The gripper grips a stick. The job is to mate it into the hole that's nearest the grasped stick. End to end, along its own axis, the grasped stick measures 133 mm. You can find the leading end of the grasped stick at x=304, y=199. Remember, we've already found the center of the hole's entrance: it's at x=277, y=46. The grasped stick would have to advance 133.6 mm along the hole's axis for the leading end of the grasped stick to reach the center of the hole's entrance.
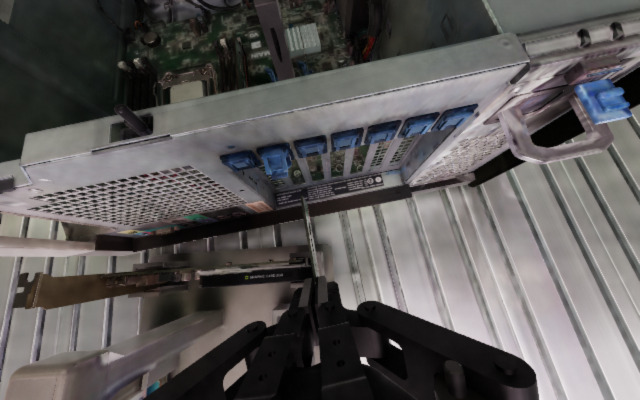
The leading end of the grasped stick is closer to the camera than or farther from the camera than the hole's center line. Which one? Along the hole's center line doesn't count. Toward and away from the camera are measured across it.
Farther
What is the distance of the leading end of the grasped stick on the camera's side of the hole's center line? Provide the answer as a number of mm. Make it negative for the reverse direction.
-19
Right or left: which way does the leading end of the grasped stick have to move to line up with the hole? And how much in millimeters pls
0 mm
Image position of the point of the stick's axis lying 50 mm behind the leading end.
x=315, y=265
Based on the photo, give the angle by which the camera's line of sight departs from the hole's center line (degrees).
39°
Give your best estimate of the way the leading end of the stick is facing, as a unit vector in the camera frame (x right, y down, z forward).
[-0.18, -0.95, 0.24]
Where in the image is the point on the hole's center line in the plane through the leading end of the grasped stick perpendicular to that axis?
x=302, y=192
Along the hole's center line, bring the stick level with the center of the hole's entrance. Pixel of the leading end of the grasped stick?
x=280, y=65
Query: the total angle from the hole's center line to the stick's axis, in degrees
1°
